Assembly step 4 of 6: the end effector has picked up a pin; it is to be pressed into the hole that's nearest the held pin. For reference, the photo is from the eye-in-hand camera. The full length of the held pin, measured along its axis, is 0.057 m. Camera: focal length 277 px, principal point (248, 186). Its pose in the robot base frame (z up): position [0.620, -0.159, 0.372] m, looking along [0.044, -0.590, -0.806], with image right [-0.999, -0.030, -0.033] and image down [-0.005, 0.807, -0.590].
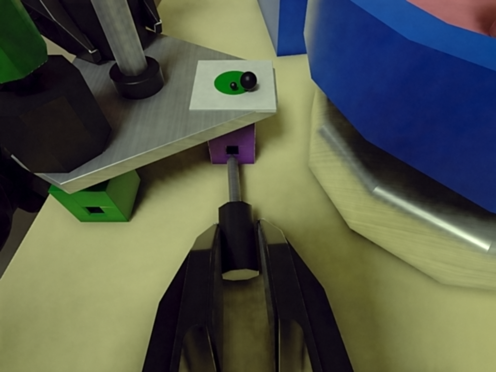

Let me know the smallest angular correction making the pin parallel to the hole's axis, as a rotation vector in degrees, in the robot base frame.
[2, 0, -5]
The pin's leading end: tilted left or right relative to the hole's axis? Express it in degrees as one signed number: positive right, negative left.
-5
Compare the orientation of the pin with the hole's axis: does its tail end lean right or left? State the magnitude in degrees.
5 degrees right
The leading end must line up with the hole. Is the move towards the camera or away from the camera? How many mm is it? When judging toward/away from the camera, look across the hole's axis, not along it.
0 mm
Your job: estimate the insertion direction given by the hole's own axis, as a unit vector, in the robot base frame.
[0.02, -1.00, 0.02]
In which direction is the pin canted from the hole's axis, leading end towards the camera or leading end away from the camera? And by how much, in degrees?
2 degrees towards
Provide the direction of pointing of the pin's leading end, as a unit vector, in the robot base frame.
[0.11, -0.99, 0.06]
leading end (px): (231, 155)
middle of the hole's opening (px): (232, 151)
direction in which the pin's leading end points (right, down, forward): [-0.08, -0.84, 0.54]
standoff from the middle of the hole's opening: 3 mm
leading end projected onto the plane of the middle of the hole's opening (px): (232, 150)
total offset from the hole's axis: 0 mm
